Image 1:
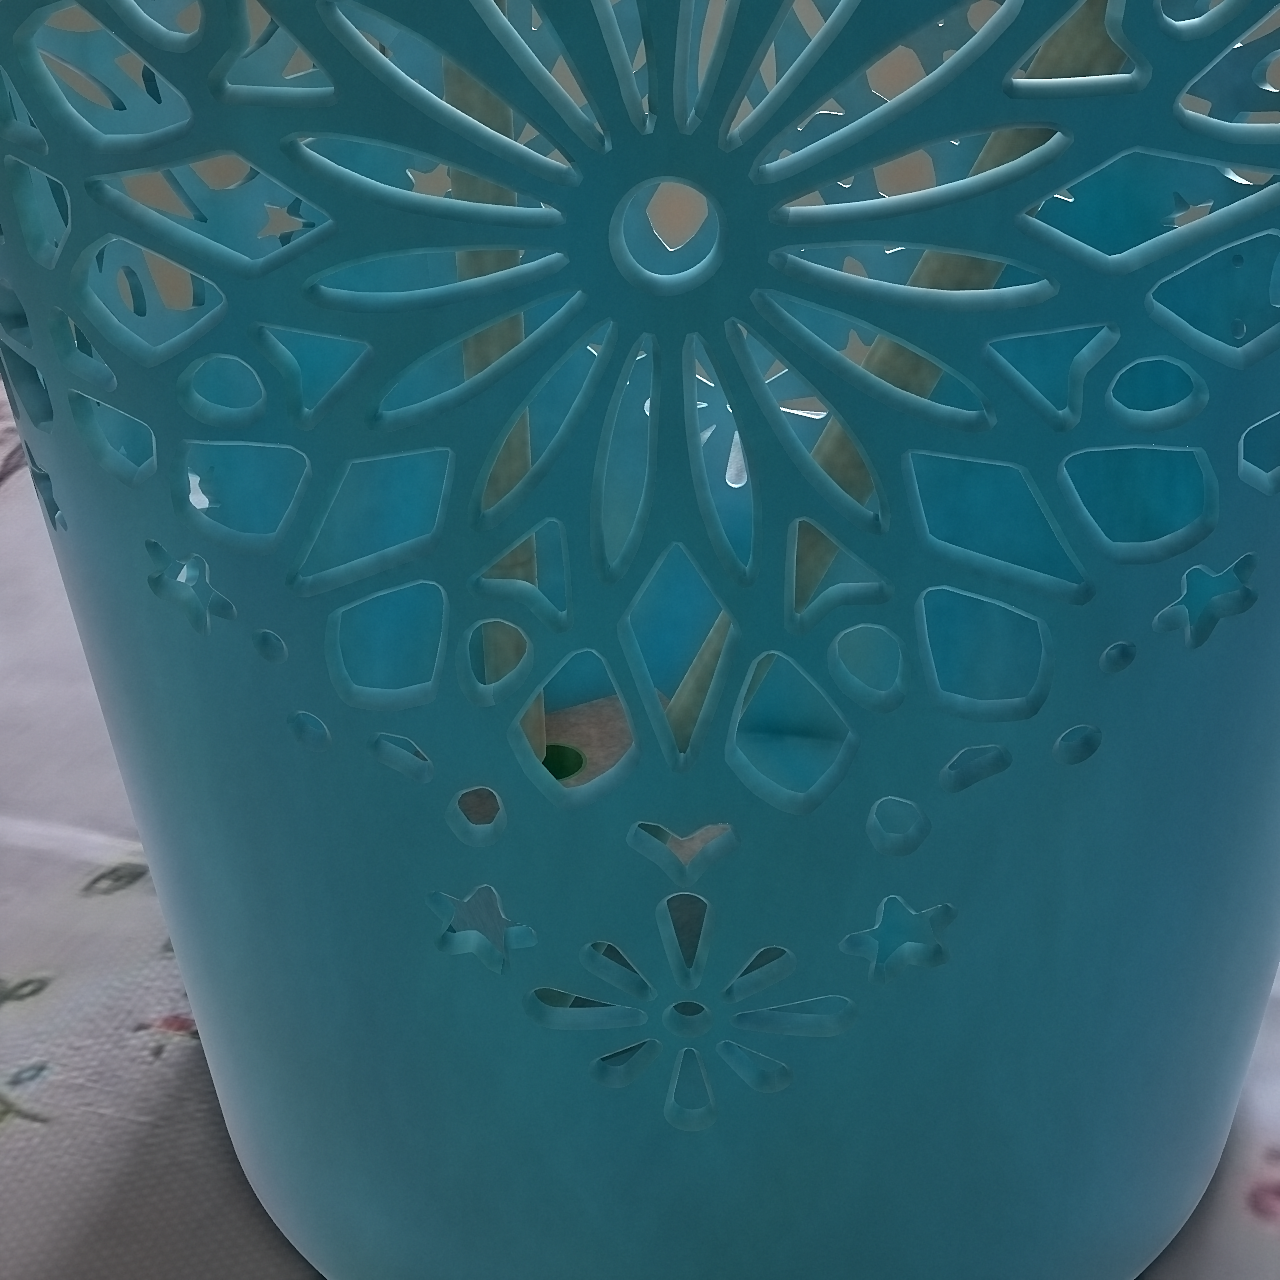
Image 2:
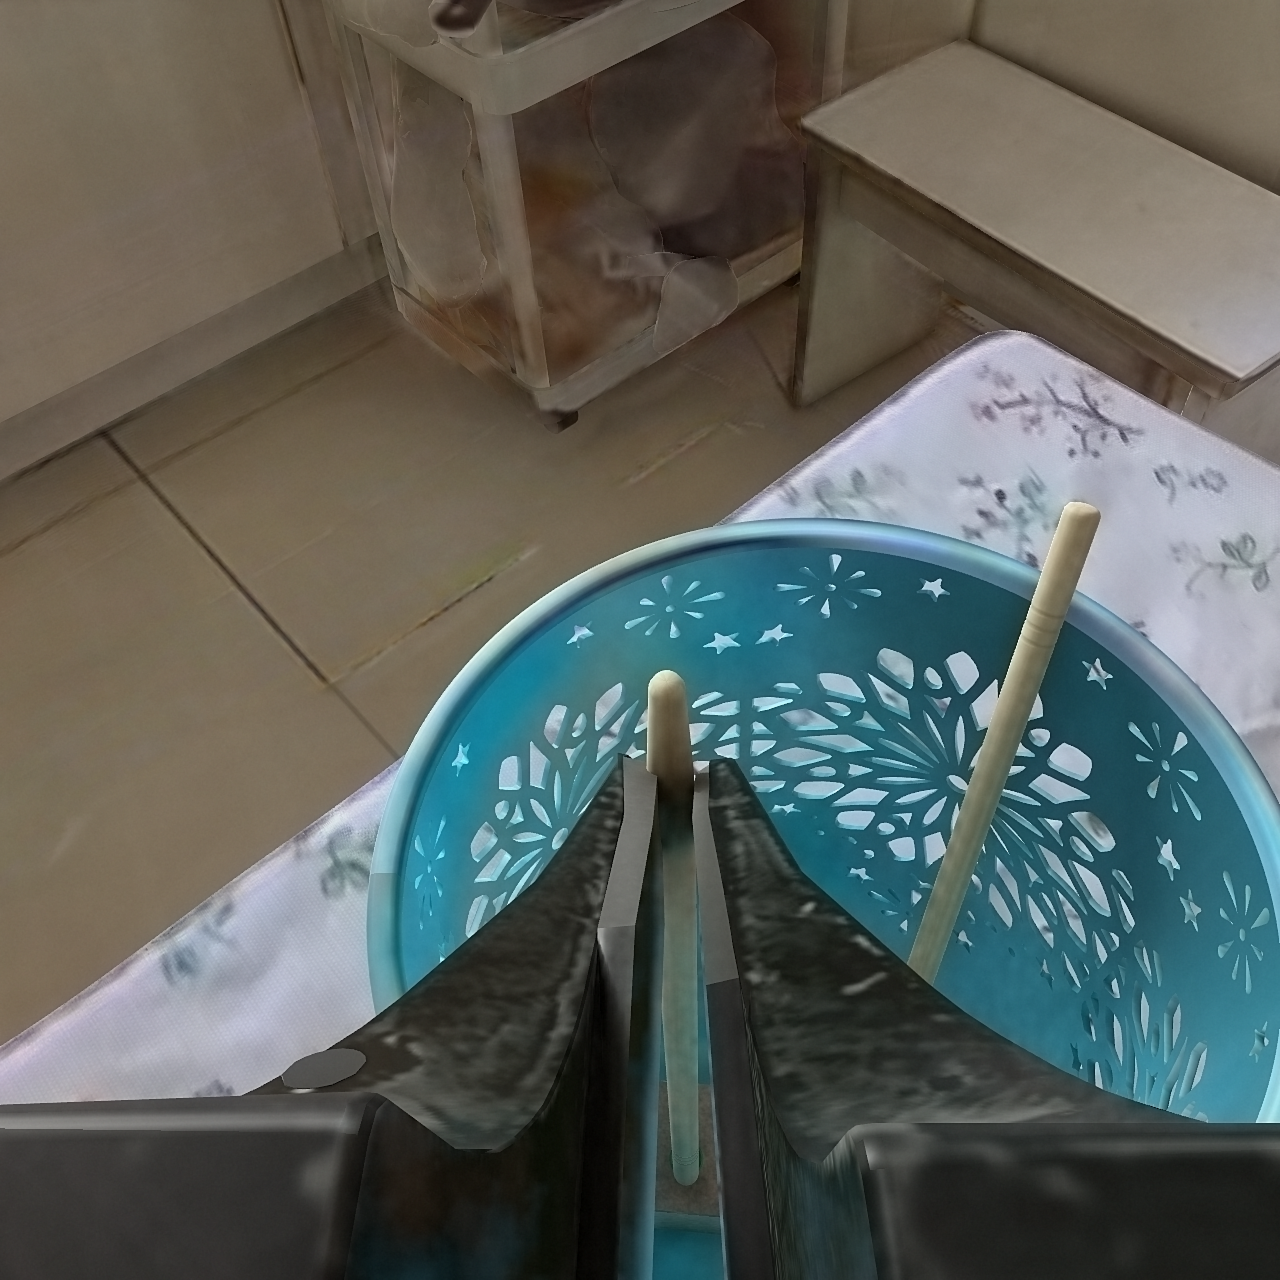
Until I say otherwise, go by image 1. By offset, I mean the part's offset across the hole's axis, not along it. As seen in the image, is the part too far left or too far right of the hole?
Too far left
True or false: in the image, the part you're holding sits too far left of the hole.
True
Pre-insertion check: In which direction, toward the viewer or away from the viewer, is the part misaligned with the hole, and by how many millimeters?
Toward the viewer, 2 mm
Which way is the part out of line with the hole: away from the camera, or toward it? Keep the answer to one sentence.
It is out of line toward the camera.
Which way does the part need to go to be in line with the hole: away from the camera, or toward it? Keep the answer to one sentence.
It needs to go away from the camera.
